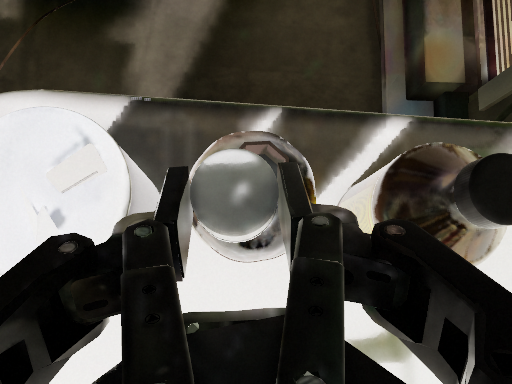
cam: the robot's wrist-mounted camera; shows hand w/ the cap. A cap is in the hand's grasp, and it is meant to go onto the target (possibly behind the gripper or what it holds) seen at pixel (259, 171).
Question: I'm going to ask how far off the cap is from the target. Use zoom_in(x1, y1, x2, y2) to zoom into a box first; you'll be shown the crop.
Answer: zoom_in(160, 70, 390, 300)
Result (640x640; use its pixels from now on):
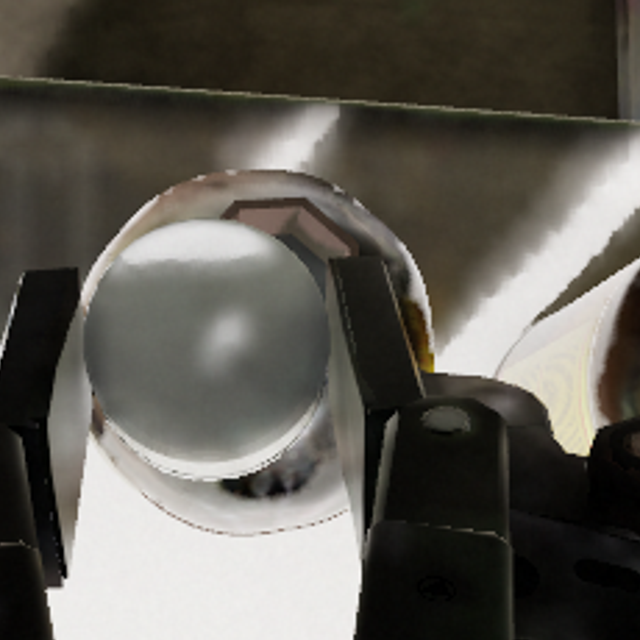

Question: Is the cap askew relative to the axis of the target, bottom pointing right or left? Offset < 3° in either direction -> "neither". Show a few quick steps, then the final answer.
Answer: Bottom at (210, 363)
20 mm back along its center line: (209, 338)
If it were straight, that would be at (212, 340)
The difference has a component of 3.1 px left
At about 8.49 px/mm, that's 3.1 / 8.49 = 0.4 mm
Its upper end leans asin(0.4 / 20) = 1° that way, so its bottom points right
Final answer: neither

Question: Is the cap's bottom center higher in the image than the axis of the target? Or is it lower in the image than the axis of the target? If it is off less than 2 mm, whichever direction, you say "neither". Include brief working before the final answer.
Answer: Bottom at (210, 363), target at (275, 281)
Gap along the axis ≈ 6.8 mm
Pushed straight on, it lands at (209, 369)
Its miss has a component of 88.7 px toward the bottom of the picture
Scale that way ≈ 7.16 px/mm
Offset = 88.7 / 7.16 = 12.4 mm
Final answer: lower
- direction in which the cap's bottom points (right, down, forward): [-0.04, 0.16, 0.99]
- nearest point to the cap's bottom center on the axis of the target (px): (278, 271)
